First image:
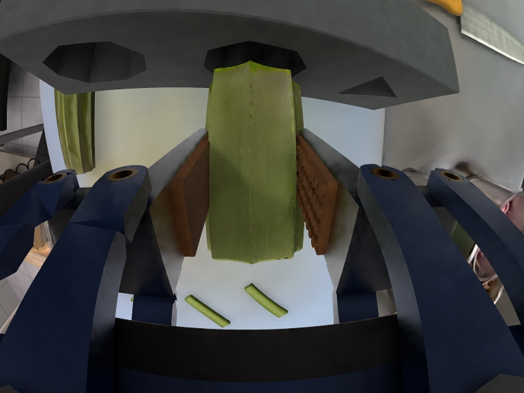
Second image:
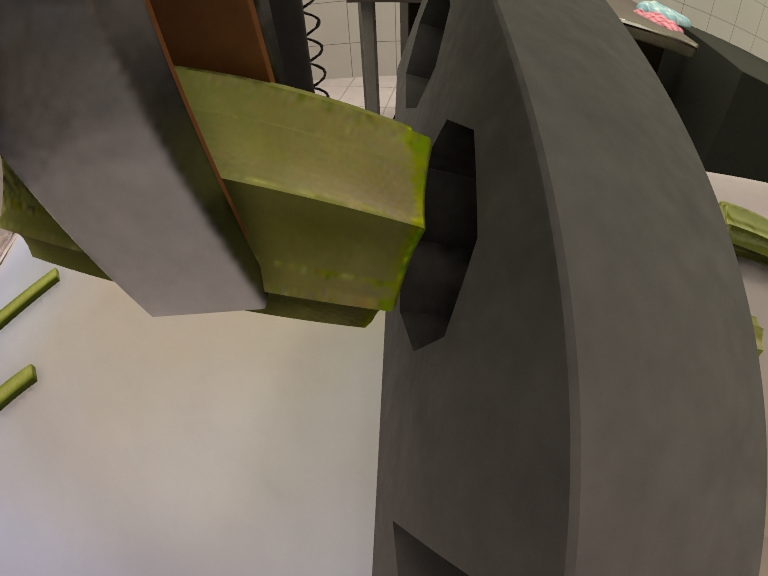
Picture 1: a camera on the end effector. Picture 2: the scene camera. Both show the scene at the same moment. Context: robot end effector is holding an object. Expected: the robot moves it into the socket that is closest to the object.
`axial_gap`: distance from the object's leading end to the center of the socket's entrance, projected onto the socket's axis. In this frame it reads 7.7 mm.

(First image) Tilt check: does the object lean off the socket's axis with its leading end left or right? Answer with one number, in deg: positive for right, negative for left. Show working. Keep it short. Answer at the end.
Leading end at (252,82)
50 mm back along its center line: (252,201)
If it were straight, that would be at (252,200)
The difference has a component of 0.2 px right
At about 2.48 px/mm, that's 0.2 / 2.48 = 0.1 mm
Its rear end leans asin(0.1 / 50) = 0° that way
Answer: 0
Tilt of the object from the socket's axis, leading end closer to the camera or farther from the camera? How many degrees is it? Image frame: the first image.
farther, 7°
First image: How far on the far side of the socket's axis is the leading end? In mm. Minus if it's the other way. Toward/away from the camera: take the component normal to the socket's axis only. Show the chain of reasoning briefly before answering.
The first image: leading end at (252,82), socket at (252,66)
The second image: leading end at (391,225), socket at (430,232)
Let g be the gap along the axis, d the offset away from the first image's camera, and s the offset to the right in the first image
s ≈ 0.0 mm
In the first image it looks 7.1 mm out along the axis: 0.92 g + 0.4 d = 7.1
In the second image it looks 0.0 mm across the axis (down is positive): 0.74 d + 0.67 s = 0.0
Solving: g = 7.7 mm, d = 0.0 mm
Answer: 0.0
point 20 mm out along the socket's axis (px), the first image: (252,109)
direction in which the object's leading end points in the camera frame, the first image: [0.00, -1.00, -0.01]
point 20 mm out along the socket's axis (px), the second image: (327,215)
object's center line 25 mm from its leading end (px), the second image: (261,194)
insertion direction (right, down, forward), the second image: [0.97, 0.13, 0.20]
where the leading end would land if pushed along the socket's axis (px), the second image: (430,232)
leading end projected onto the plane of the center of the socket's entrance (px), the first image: (252,65)
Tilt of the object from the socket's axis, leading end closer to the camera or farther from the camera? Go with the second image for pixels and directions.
farther
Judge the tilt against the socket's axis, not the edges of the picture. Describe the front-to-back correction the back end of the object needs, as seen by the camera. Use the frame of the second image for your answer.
Leaning away from the camera
